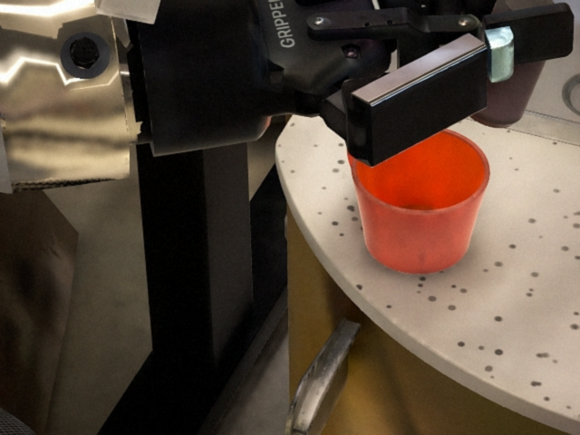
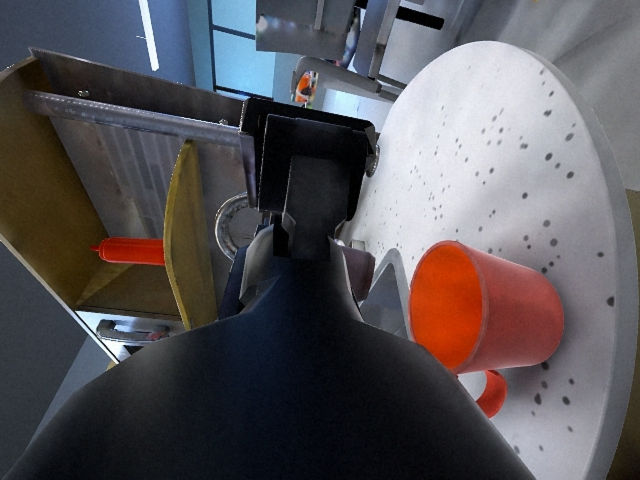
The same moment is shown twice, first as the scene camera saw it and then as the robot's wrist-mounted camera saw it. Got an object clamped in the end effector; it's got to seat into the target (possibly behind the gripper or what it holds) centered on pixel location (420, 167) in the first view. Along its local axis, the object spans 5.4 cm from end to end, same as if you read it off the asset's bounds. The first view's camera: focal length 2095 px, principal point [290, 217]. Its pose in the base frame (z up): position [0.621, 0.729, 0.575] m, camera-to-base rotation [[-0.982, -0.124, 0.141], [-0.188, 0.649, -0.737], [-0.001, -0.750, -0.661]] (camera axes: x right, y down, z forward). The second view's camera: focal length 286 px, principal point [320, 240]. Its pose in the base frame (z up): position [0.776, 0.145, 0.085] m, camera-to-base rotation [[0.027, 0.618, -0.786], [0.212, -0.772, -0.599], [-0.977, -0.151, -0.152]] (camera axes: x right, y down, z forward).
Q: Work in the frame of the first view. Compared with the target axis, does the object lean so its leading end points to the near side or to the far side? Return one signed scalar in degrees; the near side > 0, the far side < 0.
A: 4

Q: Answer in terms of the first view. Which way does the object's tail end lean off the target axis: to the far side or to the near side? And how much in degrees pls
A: Far side, 4°

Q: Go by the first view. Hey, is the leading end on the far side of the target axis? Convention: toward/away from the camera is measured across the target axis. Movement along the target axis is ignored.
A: Yes

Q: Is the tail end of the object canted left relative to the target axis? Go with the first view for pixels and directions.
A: No

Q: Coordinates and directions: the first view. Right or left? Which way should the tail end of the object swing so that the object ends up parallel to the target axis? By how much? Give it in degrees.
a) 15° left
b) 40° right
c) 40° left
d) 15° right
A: a
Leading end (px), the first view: [488, 110]
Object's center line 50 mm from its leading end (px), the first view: [528, 12]
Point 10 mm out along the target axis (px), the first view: [421, 149]
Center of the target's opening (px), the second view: [438, 303]
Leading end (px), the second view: [370, 278]
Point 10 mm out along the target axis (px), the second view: [417, 301]
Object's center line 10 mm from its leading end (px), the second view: [352, 274]
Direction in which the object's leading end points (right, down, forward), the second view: [0.97, 0.23, -0.11]
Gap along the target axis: 23 mm
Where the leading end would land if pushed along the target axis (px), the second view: [409, 284]
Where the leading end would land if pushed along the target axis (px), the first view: [485, 152]

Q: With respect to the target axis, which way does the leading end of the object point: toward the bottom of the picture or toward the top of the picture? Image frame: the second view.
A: Down

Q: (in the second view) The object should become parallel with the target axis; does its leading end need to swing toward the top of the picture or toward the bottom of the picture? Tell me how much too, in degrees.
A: Up, 7°
